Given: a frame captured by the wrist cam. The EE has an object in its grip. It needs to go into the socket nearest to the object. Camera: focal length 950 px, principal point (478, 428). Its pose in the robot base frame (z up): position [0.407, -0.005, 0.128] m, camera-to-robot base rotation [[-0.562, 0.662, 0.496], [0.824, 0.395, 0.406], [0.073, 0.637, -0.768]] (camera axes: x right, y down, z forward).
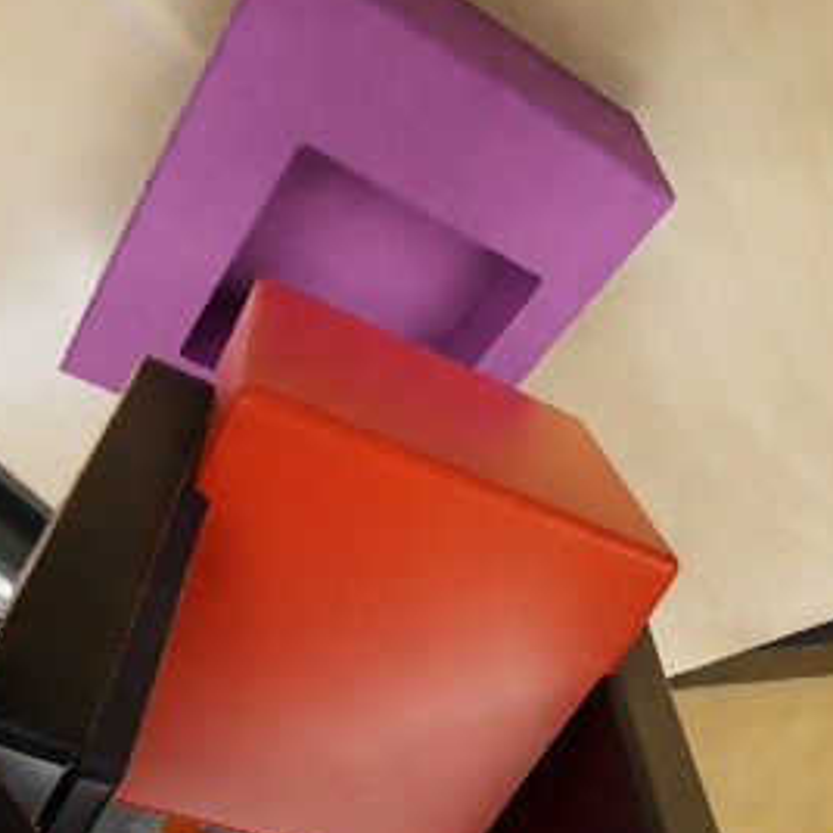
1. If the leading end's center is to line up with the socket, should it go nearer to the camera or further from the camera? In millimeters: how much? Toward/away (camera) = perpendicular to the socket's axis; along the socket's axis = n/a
further, 3.4 mm

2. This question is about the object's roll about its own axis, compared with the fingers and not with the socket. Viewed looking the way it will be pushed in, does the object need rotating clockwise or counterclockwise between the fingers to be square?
clockwise

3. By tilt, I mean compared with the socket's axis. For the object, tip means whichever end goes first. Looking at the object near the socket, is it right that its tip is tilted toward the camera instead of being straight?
No

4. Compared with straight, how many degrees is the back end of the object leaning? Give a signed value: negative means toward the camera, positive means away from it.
-16°

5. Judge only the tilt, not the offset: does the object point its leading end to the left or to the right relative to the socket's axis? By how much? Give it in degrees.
left, 4°

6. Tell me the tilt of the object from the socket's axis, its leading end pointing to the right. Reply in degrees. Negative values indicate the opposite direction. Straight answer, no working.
-4

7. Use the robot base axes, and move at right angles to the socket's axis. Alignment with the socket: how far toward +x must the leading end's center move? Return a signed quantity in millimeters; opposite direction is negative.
3.1

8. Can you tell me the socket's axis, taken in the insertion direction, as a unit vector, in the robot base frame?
[0.00, 0.00, -1.00]

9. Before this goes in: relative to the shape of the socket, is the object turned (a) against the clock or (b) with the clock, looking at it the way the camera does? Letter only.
a

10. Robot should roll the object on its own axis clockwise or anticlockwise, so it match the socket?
clockwise

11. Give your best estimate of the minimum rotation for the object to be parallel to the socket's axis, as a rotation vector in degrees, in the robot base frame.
[-4, 16, 0]

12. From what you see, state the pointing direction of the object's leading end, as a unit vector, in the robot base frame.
[0.28, 0.07, -0.96]

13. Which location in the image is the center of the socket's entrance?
(358, 317)

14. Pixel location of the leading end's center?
(353, 498)

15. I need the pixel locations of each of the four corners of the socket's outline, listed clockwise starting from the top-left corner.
(301, 139), (545, 279), (403, 456), (176, 354)

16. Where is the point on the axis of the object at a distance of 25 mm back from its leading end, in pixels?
(371, 662)

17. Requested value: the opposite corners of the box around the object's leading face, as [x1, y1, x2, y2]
[117, 269, 585, 682]

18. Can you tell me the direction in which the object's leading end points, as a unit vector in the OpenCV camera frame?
[-0.17, -0.40, 0.90]

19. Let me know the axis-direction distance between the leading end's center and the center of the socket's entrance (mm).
36.4 mm

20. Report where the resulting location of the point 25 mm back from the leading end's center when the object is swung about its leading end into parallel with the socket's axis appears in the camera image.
(344, 732)

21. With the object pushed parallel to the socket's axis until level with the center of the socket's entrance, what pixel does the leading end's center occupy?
(362, 294)
